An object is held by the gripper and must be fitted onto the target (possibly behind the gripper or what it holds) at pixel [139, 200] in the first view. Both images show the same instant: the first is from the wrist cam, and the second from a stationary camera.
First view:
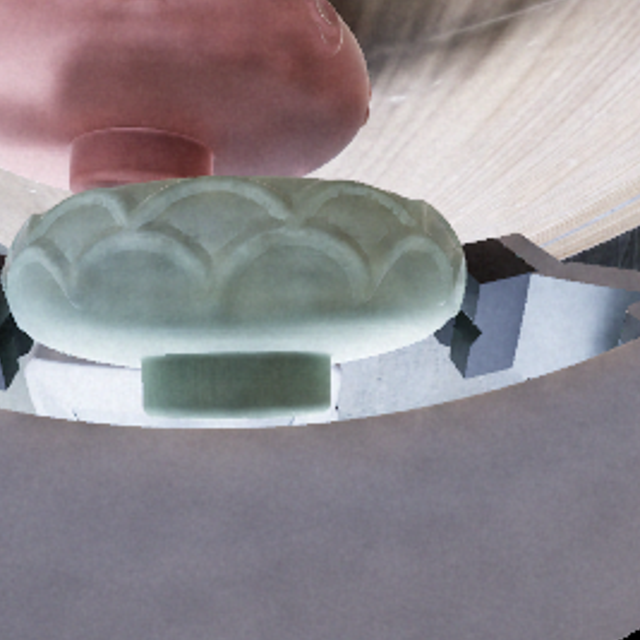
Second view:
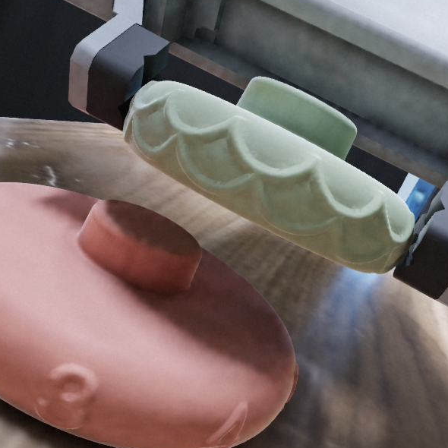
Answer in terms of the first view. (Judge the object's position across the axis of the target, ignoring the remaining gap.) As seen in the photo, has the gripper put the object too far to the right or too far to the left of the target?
It has put it too far to the right.

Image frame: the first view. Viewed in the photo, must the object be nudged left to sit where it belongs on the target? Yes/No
Yes

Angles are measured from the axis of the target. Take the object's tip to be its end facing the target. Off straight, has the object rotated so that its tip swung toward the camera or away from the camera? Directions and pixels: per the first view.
Away from the camera

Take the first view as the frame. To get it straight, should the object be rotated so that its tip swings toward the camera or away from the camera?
Toward the camera

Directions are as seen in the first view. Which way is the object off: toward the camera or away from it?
Toward the camera, 10.8 mm.

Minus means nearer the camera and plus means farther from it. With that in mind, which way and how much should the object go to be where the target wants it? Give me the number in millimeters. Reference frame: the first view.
+10.8 mm

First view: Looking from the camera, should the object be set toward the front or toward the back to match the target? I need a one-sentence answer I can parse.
It should be set toward the back.
